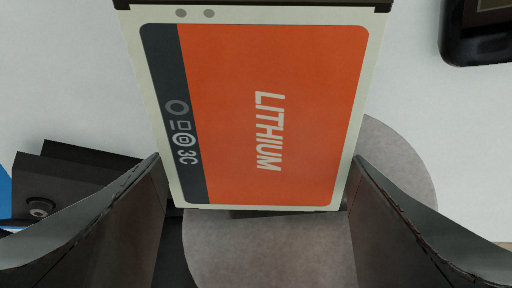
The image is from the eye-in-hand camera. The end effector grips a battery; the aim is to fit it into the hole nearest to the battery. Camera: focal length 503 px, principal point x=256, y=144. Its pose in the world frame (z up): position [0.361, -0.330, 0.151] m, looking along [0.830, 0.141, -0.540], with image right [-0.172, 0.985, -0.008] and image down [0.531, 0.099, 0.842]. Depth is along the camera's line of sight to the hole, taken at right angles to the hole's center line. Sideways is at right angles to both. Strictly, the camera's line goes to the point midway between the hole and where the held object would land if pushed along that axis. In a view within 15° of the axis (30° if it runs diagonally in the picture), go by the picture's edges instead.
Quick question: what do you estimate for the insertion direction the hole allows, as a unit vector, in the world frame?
[0.92, 0.40, 0.00]
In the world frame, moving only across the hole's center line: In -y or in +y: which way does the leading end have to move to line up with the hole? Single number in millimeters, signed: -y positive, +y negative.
-13.3
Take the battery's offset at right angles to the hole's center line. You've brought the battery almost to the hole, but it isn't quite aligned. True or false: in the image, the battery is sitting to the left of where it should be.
True
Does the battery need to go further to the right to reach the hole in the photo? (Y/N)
Y
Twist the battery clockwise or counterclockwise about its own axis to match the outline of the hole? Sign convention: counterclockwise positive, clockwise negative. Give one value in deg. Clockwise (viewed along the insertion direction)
0
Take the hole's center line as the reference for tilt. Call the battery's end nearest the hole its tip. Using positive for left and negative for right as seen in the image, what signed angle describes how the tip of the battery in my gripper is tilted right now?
13°
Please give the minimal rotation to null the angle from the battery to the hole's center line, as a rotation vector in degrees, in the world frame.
[-1, 2, 13]
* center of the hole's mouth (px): x=302, y=208
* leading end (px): x=256, y=204
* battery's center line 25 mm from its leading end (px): x=255, y=165
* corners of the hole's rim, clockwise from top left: x=225, y=208, x=384, y=195, x=386, y=207, x=224, y=220
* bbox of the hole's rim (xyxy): [224, 195, 386, 220]
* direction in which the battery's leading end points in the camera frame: [0.01, 0.57, 0.82]
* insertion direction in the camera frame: [0.24, 0.53, 0.82]
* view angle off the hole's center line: 27 degrees
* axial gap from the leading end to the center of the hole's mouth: 7.3 mm
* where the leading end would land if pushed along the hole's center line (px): x=261, y=213
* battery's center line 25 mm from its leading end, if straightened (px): x=236, y=168
